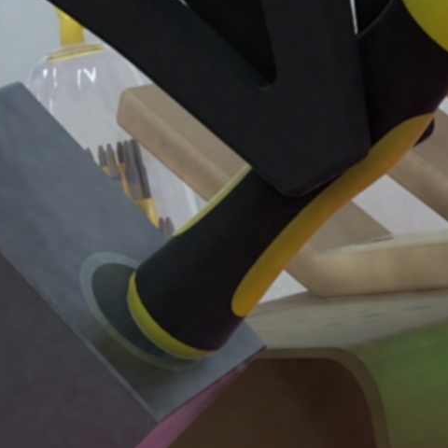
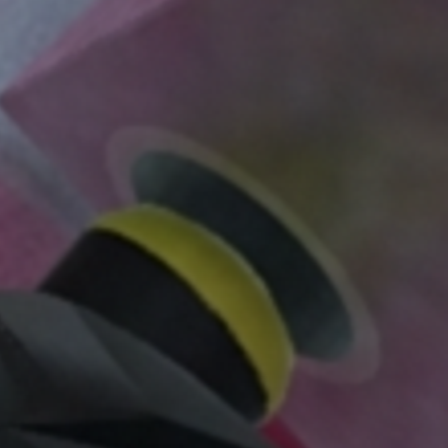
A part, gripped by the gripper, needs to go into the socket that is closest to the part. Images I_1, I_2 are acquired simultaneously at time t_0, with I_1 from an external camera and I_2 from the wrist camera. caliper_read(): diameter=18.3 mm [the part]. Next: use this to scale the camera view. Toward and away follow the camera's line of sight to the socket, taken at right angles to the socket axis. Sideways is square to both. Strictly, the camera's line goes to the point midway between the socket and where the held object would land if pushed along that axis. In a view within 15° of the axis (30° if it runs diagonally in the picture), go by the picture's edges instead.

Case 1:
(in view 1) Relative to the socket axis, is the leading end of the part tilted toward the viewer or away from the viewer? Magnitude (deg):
3.3° away
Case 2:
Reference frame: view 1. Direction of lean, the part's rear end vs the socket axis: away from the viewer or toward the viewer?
toward
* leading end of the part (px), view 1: (164, 324)
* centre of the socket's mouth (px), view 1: (142, 310)
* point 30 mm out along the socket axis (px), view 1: (259, 183)
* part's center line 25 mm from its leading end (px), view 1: (258, 223)
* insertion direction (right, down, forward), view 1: [-0.59, 0.60, 0.54]
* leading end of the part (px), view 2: (223, 278)
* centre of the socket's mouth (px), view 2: (239, 258)
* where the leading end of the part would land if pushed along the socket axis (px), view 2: (226, 274)
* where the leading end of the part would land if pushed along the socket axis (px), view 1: (162, 326)
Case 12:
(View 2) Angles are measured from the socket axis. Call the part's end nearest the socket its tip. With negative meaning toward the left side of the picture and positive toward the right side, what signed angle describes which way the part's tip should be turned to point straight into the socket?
-3.3°
